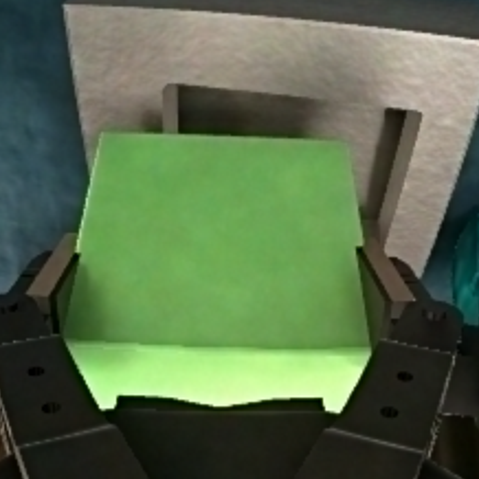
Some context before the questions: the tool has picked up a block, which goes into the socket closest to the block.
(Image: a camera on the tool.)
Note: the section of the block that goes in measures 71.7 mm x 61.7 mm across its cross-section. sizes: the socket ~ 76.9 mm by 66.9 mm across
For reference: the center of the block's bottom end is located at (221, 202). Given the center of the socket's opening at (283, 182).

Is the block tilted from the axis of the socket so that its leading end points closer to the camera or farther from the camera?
Closer

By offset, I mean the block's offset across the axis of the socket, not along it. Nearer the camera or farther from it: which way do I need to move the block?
Nearer the camera.

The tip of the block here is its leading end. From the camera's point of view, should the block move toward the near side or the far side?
Toward the near side.

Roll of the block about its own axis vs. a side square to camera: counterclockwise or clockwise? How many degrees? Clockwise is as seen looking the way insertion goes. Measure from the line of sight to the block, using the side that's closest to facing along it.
2 deg counterclockwise

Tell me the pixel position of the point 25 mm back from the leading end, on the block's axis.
(216, 267)

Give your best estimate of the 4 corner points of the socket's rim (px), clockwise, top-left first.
(159, 82), (424, 108), (381, 261), (170, 238)

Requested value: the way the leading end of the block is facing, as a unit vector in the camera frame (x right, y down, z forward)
[0.04, -0.70, 0.71]

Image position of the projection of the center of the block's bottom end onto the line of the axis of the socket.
(281, 196)

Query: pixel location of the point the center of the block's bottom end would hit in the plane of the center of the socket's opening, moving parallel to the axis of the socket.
(224, 188)
